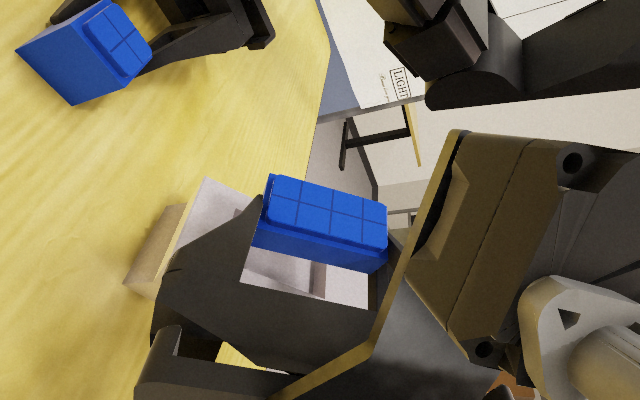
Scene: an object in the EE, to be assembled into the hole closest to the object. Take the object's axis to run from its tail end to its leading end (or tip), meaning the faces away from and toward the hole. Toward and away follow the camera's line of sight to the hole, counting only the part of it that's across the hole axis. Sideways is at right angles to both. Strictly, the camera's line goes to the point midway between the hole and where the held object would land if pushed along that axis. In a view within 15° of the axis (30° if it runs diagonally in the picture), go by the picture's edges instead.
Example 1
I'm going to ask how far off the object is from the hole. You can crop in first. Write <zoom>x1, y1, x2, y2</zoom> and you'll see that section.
<zoom>220, 140, 450, 370</zoom>
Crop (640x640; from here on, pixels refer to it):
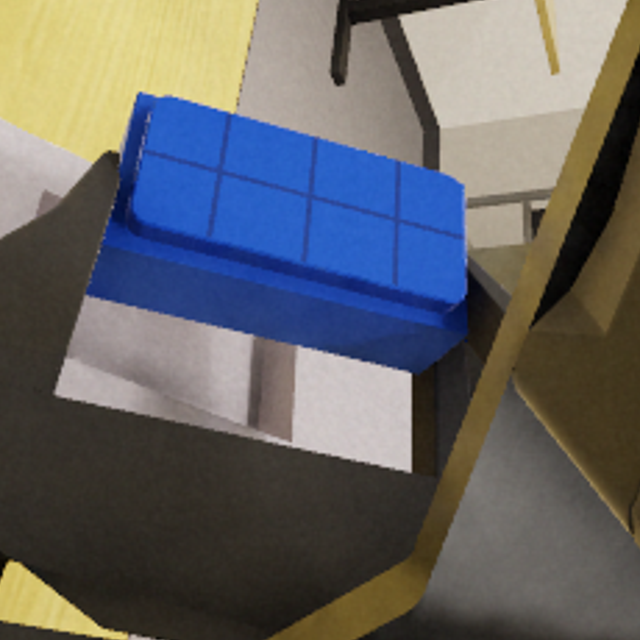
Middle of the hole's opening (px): (168, 316)
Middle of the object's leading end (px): (266, 260)
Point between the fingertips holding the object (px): (278, 223)
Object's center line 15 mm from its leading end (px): (292, 222)
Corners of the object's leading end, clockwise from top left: (118, 149), (421, 231), (420, 375), (82, 295)
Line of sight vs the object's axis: 33 deg
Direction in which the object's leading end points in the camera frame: [-0.32, 0.53, 0.78]
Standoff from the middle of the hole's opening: 37.6 mm
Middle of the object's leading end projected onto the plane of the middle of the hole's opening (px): (167, 343)
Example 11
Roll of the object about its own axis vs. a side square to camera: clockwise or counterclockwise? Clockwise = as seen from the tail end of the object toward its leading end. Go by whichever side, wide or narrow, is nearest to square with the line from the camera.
Counterclockwise
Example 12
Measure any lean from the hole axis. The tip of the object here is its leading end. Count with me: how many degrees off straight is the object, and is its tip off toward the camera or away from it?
15 degrees, away from the camera.
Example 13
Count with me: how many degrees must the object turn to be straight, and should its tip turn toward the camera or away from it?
15 degrees, toward the camera.
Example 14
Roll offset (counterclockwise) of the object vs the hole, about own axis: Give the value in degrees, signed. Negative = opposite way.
1
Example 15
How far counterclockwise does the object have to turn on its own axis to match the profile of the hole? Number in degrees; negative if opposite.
-1
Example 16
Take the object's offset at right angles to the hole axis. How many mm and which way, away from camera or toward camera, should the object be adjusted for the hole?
4.9 mm away from the camera.
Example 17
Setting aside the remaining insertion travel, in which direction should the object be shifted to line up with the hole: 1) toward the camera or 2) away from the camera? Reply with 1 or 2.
2
